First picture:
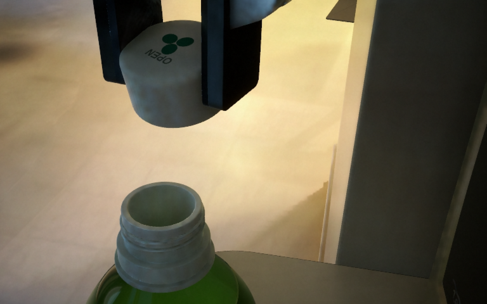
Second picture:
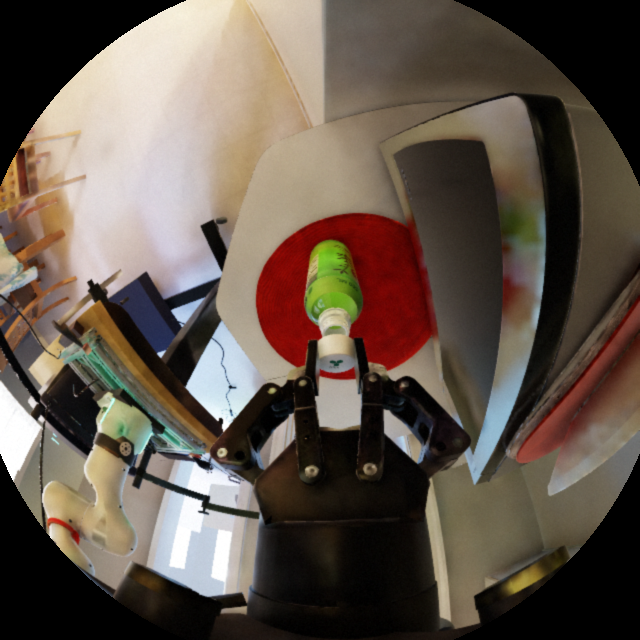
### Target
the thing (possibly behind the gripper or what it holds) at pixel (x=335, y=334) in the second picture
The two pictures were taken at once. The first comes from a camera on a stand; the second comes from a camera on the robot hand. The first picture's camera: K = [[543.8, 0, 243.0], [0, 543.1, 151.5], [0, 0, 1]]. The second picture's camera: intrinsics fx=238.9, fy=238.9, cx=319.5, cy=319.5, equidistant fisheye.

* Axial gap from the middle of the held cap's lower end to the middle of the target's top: 3.09 cm
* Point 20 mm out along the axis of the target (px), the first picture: [157, 149]

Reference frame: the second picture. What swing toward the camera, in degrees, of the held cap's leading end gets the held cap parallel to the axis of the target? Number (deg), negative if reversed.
-15

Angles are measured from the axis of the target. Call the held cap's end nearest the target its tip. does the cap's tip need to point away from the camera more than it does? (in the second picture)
yes

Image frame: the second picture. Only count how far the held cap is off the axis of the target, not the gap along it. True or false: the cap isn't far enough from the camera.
True

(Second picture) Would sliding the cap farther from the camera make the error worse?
No
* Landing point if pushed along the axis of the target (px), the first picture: [185, 179]
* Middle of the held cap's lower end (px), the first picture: [182, 95]
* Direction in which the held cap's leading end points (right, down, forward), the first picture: [0.10, 0.69, 0.72]
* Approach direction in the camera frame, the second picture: [0.02, -0.57, 0.82]
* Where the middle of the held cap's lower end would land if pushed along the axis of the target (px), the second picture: [334, 321]
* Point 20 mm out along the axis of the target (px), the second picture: [336, 349]
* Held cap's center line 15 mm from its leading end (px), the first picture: [172, 54]
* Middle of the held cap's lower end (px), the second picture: [335, 344]
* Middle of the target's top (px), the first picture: [161, 204]

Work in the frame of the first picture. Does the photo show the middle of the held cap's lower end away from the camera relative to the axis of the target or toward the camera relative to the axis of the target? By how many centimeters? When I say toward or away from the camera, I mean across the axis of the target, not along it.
Away, 1.23 cm
